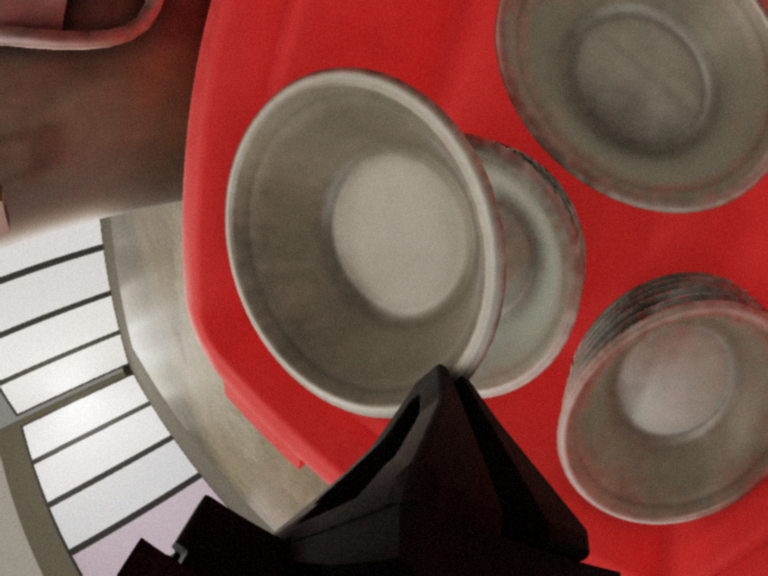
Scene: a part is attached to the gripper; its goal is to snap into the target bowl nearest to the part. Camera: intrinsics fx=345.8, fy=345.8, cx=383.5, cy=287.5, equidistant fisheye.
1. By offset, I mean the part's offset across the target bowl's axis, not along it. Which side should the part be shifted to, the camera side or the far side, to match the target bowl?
The camera side, 10.3 mm.
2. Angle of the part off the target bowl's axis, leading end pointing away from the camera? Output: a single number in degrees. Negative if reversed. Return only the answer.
0
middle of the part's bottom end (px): [393, 234]
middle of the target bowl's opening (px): [434, 277]
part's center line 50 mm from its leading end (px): [327, 254]
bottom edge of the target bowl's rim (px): [481, 391]
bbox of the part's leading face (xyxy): [331, 150, 473, 314]
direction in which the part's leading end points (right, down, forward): [0.57, -0.28, 0.78]
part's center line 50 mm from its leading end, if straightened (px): [326, 256]
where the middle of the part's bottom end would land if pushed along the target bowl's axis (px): [397, 233]
